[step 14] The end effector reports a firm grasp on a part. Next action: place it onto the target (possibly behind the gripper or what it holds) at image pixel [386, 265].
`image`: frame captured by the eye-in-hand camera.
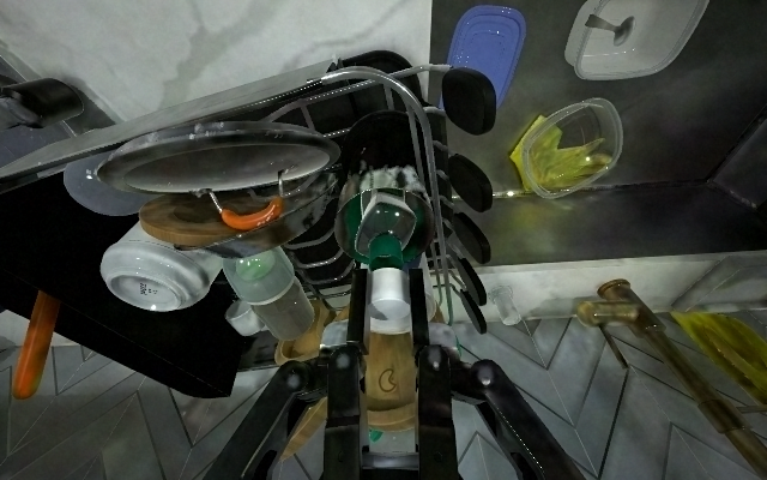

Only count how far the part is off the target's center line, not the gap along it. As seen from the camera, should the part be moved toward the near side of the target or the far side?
far
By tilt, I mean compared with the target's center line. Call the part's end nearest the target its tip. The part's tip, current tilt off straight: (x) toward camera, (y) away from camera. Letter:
x
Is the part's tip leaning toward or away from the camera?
It's leaning toward the camera.
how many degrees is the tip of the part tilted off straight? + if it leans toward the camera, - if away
+6°
